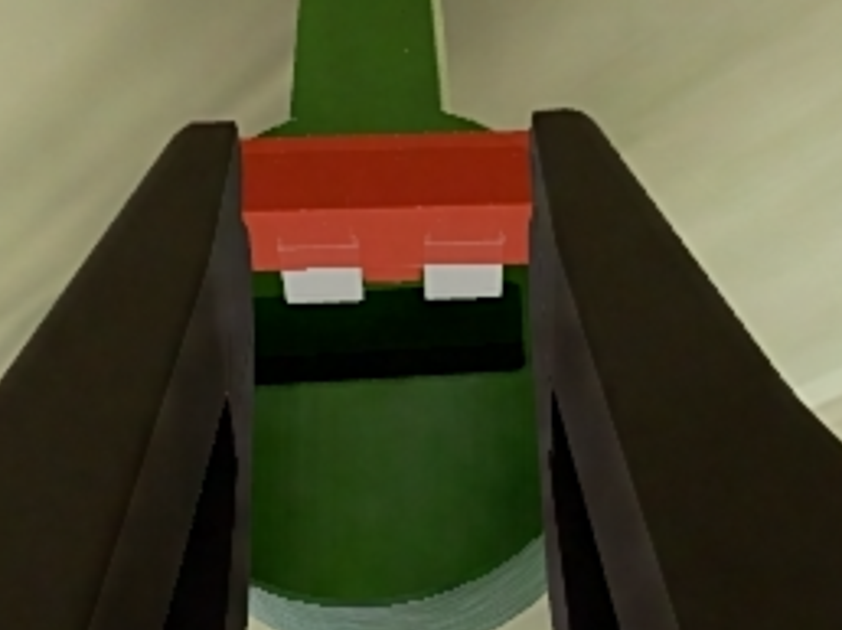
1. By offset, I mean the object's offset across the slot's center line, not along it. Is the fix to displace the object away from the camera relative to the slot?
No
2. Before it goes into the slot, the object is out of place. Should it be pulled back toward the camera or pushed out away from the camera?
Pulled back
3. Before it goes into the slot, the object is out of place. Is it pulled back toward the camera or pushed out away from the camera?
Pushed out
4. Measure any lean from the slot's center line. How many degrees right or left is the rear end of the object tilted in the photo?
4.6° right.
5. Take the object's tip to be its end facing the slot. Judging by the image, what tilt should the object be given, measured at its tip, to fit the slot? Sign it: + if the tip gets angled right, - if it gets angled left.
4.6°
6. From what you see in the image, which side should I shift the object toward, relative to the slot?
The left
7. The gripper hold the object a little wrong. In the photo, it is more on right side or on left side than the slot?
Right side
